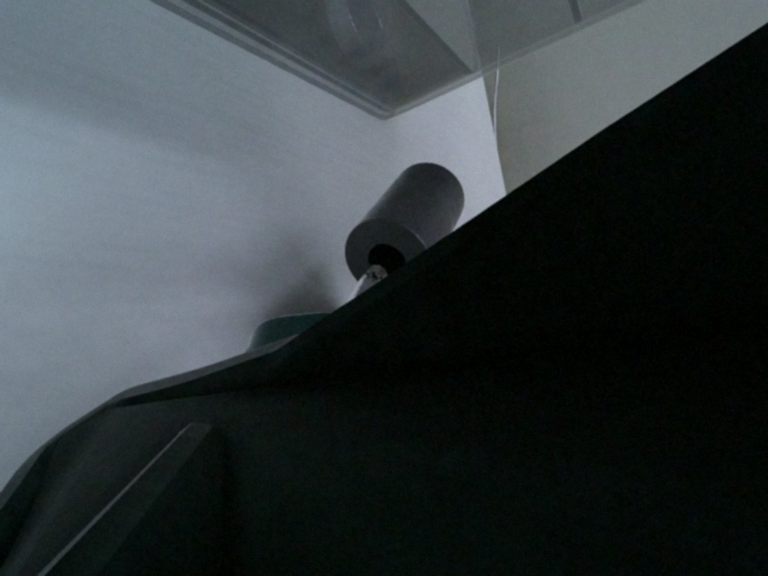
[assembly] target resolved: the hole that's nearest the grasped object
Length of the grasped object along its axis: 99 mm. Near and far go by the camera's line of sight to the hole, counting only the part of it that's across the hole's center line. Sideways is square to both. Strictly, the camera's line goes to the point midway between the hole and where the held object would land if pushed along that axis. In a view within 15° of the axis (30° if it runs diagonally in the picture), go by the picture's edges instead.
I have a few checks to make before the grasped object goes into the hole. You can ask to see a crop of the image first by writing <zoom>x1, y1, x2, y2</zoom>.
<zoom>340, 200, 440, 300</zoom>
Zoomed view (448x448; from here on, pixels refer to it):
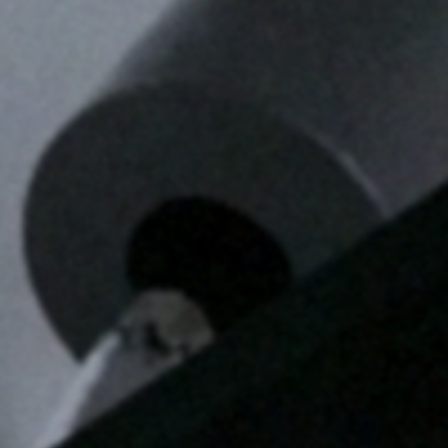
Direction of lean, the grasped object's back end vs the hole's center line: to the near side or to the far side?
near side
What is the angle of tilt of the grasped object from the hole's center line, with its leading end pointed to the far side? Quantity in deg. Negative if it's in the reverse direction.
7
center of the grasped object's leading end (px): (178, 308)
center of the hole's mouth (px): (208, 276)
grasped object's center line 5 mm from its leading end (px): (156, 349)
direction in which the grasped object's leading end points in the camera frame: [0.24, -0.50, 0.83]
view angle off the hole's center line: 37°
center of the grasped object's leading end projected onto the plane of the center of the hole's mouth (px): (203, 271)
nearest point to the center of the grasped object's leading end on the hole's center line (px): (184, 314)
